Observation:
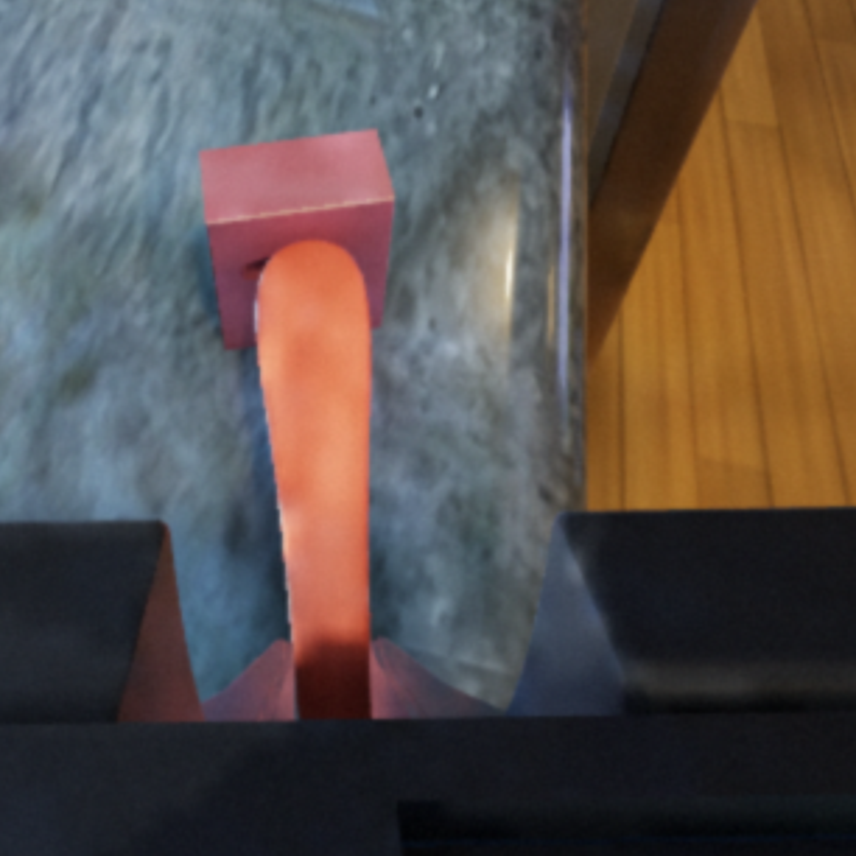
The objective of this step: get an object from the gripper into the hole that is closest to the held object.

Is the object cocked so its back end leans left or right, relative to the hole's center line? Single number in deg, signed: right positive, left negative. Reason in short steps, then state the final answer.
Leading end at (309, 244)
50 mm back along its center line: (327, 508)
If it were straight, that would be at (356, 495)
The difference has a component of 30.7 px left
At about 5.91 px/mm, that's 30.7 / 5.91 = 5.2 mm
Its back end leans asin(5.2 / 50) = 6° that way, so its leading end points right
So: -6
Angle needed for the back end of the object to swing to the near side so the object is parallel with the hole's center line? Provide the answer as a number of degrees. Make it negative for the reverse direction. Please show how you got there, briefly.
If it were straight, the object would be seen about 57° from end-on
It's seen about 62° from end-on
Its back end leans 62 - 57 = 5° to the far side, so its leading end points to the near side
So: 5
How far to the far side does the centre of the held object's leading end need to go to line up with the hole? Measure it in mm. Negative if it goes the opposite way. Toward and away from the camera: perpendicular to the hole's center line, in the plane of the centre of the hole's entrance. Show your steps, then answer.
Leading end at (309, 244), hole at (294, 262)
Gap along the axis ≈ 0.4 mm
Pushed straight in, it lands at (309, 242)
Its miss has a component of 16.8 px to the near side
Scale that way ≈ 2.65 px/mm
Offset = 16.8 / 2.65 = 6.3 mm
So: 6.3
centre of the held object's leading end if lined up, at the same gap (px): (294, 264)
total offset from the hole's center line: 7.5 mm
